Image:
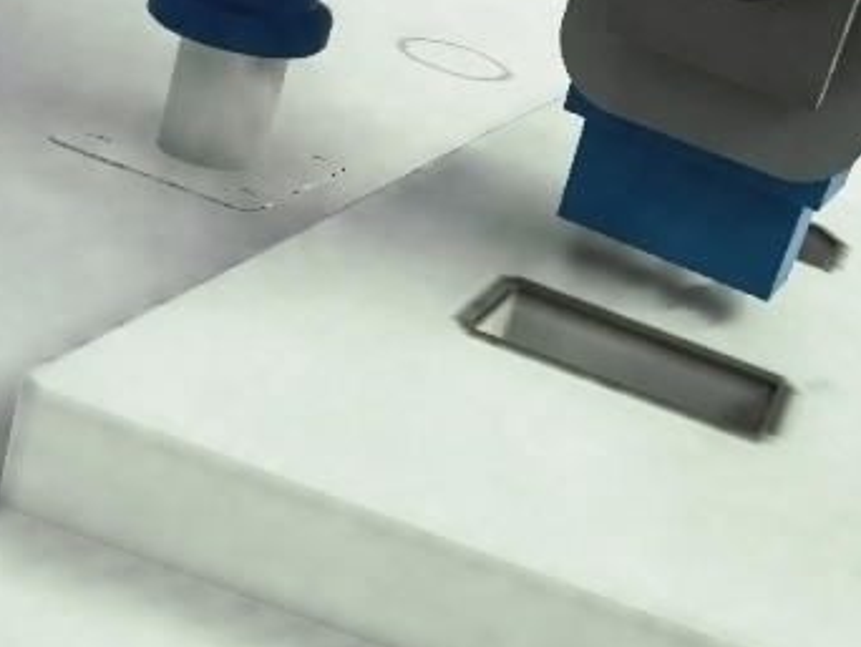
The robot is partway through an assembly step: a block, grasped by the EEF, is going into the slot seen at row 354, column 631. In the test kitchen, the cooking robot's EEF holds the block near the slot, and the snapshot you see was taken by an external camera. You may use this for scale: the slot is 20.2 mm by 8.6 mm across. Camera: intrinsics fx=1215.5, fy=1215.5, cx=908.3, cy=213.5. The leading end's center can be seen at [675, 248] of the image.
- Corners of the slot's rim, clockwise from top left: [467, 324], [515, 282], [778, 381], [758, 433]
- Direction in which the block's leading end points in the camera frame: [-0.36, 0.89, 0.27]

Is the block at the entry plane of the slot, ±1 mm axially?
No
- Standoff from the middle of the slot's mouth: 3.1 mm
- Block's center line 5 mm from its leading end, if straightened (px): [694, 192]
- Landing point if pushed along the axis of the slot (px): [663, 282]

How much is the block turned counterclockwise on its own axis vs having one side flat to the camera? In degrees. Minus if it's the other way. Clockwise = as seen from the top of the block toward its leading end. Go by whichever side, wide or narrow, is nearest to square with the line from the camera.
-11

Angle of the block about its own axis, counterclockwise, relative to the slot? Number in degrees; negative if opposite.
-4

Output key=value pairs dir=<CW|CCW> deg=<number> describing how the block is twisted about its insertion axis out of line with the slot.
dir=CW deg=4

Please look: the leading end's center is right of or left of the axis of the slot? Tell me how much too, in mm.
Right, 0.5 mm

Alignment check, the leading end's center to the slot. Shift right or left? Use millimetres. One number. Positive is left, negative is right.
0.5

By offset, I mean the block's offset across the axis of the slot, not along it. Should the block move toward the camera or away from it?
toward

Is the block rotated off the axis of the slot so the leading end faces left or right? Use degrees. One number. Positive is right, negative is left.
0
